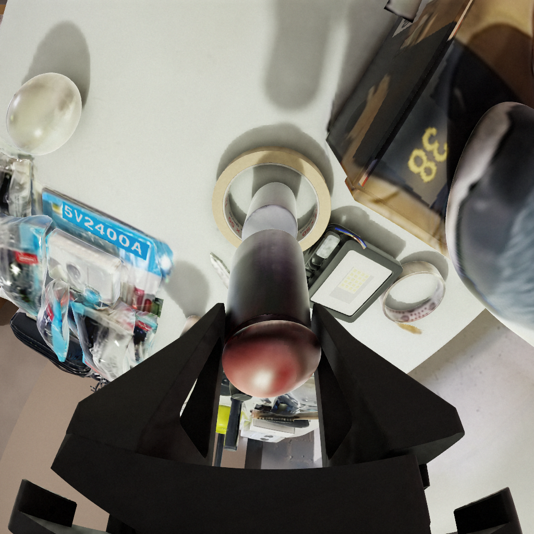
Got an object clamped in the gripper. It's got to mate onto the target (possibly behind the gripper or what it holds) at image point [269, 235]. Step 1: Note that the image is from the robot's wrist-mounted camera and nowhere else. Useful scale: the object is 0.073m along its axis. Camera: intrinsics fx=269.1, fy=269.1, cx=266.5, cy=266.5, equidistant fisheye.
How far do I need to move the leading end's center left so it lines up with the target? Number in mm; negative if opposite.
+0.9
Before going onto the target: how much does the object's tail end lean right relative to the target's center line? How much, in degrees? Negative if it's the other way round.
+4
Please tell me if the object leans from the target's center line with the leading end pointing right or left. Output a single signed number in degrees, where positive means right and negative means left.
-4
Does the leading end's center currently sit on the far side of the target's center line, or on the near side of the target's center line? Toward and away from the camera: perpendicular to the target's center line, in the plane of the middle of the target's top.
Near side
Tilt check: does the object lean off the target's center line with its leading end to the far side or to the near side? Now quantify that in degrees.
4° to the far side
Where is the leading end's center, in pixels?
(266, 267)
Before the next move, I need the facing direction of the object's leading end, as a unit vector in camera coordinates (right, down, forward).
[0.00, -0.56, 0.83]
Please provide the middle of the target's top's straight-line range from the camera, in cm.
19.3 cm
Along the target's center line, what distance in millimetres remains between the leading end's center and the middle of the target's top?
45.9 mm
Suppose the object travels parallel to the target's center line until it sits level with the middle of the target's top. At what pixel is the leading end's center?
(271, 228)
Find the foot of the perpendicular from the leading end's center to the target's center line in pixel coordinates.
(264, 276)
